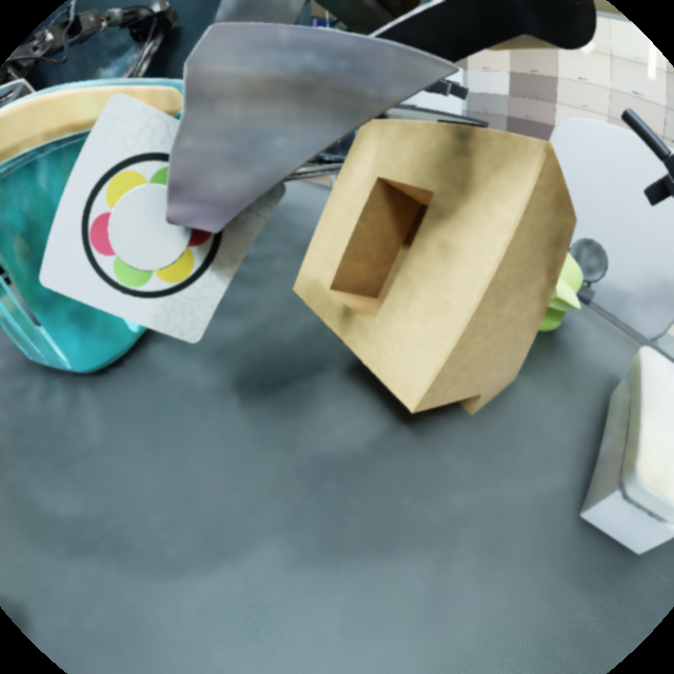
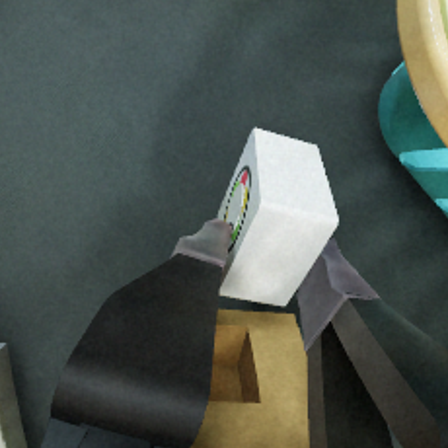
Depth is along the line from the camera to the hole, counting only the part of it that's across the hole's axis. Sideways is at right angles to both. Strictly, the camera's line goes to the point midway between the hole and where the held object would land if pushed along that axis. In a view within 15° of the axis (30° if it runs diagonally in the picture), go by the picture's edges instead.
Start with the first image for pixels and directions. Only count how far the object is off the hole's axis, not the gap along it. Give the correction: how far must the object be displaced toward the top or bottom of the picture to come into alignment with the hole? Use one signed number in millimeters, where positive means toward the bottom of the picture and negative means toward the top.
-11.0 mm

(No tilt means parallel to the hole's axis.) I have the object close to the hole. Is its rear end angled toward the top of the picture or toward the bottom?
Top

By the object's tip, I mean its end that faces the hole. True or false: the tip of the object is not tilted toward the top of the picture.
True

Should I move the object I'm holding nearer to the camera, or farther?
I should move it nearer.

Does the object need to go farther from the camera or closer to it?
Closer to the camera, by 5.9 mm.

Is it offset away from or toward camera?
Away
